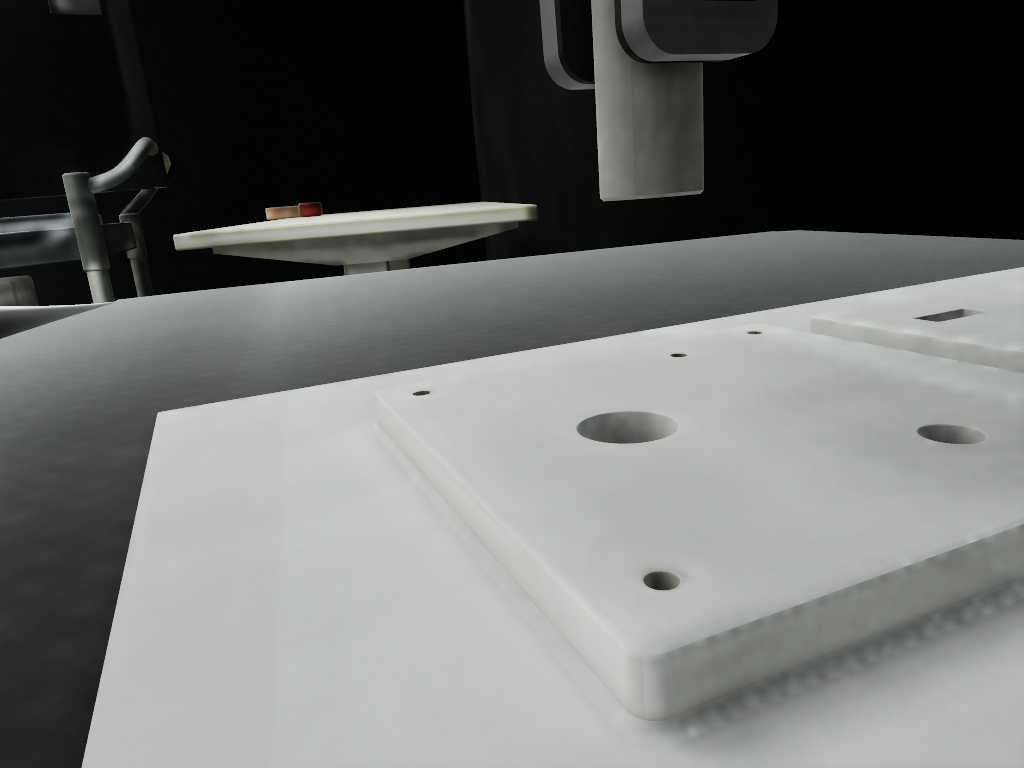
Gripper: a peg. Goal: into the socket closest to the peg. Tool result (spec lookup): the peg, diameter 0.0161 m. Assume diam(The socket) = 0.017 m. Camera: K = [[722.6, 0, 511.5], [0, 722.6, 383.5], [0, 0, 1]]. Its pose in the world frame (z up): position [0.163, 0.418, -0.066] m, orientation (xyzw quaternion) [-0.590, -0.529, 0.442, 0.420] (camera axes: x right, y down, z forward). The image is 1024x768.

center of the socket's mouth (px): [627, 425]
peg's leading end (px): [651, 197]
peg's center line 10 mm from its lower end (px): [649, 130]
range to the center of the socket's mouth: 12.7 cm
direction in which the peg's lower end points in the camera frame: [0.08, 0.97, 0.25]
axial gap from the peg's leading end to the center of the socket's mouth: 37.9 mm
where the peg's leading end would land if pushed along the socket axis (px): [657, 425]
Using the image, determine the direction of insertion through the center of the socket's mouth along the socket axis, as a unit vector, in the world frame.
[0.00, 0.00, -1.00]
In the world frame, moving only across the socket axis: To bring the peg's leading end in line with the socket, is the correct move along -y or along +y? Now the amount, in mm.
5.0 mm -y
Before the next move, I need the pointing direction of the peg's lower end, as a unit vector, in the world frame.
[0.01, 0.00, -1.00]
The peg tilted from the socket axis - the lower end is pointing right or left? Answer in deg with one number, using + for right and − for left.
0
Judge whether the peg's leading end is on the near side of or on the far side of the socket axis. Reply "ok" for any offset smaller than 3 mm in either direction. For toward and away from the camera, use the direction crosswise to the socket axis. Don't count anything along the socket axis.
ok
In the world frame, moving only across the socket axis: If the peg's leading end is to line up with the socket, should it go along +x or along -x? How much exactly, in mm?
1.3 mm -x
